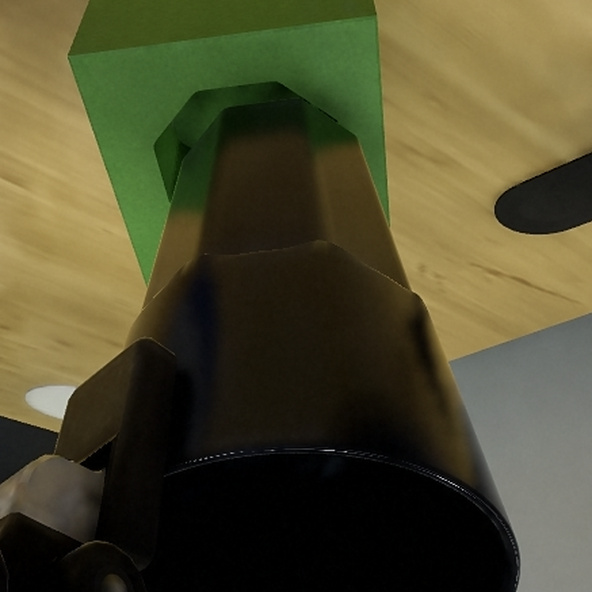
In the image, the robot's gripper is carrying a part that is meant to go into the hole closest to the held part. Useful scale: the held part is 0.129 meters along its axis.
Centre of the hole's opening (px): (251, 164)
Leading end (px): (274, 176)
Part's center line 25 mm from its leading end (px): (276, 225)
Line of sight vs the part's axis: 33°
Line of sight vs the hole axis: 37°
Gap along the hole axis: 15 mm
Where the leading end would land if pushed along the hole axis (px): (274, 148)
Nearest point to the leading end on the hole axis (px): (250, 193)
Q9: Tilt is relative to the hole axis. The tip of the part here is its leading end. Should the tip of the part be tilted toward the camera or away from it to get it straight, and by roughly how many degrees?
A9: Toward the camera, 5°
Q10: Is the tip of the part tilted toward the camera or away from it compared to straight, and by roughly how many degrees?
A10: Away from the camera, 5°
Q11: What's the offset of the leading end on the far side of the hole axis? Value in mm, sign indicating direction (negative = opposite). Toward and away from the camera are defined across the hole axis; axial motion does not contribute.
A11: -7
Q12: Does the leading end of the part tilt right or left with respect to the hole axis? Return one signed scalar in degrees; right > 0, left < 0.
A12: -1
